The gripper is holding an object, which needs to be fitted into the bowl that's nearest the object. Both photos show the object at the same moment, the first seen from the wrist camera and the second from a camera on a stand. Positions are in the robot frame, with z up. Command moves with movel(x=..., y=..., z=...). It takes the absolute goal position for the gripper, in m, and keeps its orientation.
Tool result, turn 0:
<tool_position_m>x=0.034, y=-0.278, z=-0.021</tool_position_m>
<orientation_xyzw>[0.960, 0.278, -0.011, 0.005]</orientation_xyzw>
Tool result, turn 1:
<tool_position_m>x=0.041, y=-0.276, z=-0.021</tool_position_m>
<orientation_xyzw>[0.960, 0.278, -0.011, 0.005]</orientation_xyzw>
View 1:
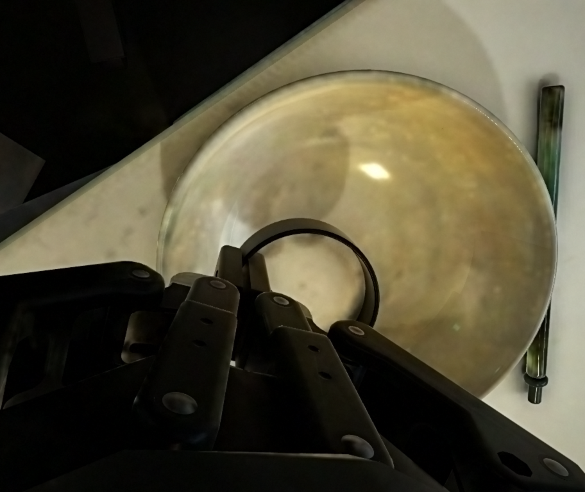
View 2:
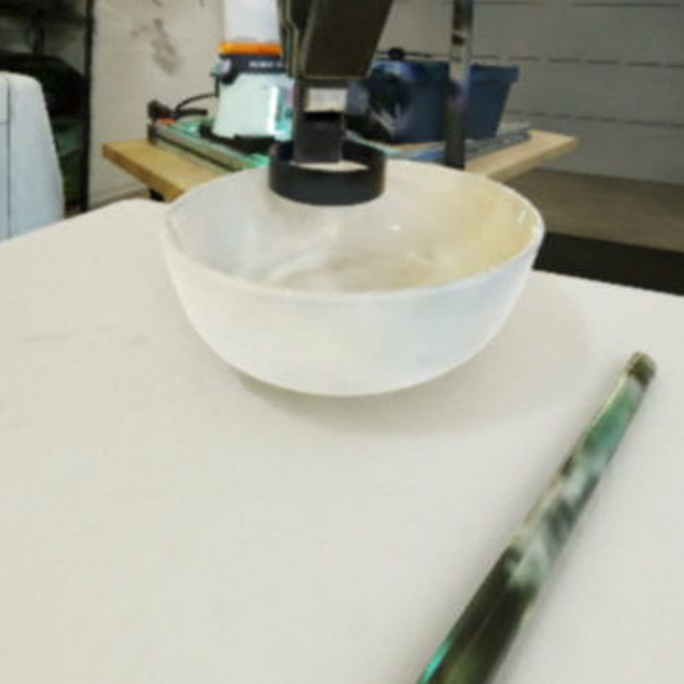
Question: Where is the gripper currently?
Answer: x=0.041, y=-0.276, z=-0.021
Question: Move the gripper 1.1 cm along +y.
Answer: movel(x=0.041, y=-0.265, z=-0.021)
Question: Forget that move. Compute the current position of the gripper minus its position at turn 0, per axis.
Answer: x=0.007, y=0.002, z=0.000
